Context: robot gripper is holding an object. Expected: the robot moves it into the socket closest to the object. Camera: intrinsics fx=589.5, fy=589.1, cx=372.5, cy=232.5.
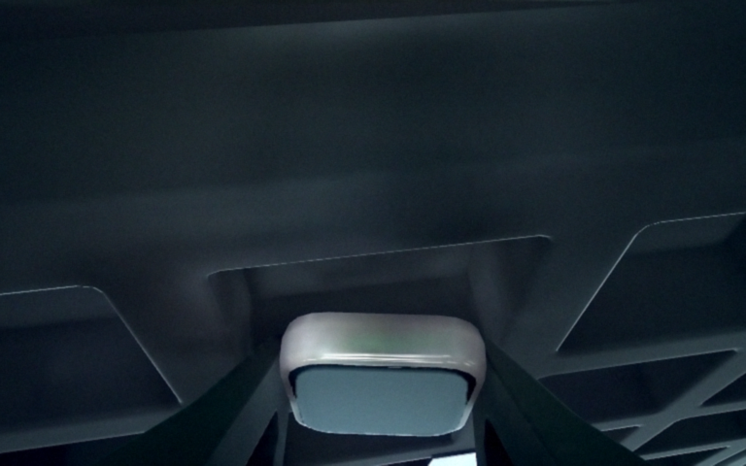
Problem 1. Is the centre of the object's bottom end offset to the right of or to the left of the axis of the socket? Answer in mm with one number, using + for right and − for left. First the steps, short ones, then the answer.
Leading end at (382, 351), socket at (379, 329)
Gap along the axis ≈ 5.0 mm
Pushed straight in, it lands at (378, 329)
Its miss has a component of 0.7 px left
Scale that way ≈ 4.79 px/mm
Offset = 0.7 / 4.79 = 0.1 mm
Answer: -0.1

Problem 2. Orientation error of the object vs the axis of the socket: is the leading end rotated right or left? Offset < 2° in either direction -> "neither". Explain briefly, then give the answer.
Leading end at (382, 351)
10 mm back along its center line: (381, 399)
If it were straight, that would be at (390, 399)
The difference has a component of 9.3 px left
At about 5.15 px/mm, that's 9.3 / 5.15 = 1.8 mm
Its rear end leans asin(1.8 / 10) = 10° that way, so its leading end points right
Answer: right
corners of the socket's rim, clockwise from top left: (201, 274), (558, 234), (492, 364), (251, 397)
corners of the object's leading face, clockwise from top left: (290, 303), (478, 308), (451, 387), (309, 383)
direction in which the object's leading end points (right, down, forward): [0.03, -0.83, 0.56]
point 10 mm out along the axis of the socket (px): (387, 375)
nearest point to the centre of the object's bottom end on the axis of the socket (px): (383, 352)
